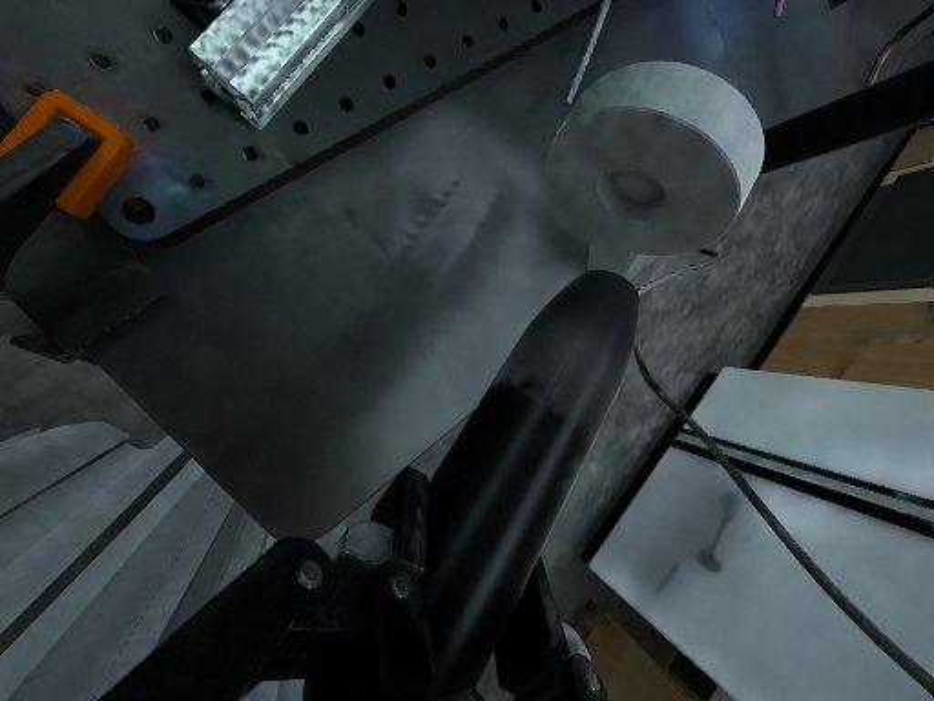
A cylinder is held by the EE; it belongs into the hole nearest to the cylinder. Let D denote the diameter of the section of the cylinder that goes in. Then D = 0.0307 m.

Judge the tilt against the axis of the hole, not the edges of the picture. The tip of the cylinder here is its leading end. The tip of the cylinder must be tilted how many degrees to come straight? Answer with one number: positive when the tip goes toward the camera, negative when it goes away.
+10°

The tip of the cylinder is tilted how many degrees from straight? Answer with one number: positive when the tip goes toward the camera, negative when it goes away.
-10°

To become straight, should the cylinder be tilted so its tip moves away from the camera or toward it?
It should be tilted so its tip moves toward the camera.

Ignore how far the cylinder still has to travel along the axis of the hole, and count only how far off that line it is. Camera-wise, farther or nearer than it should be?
Nearer

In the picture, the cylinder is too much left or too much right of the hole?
Too much right

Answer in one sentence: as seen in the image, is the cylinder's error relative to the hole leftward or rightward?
Its error is rightward.
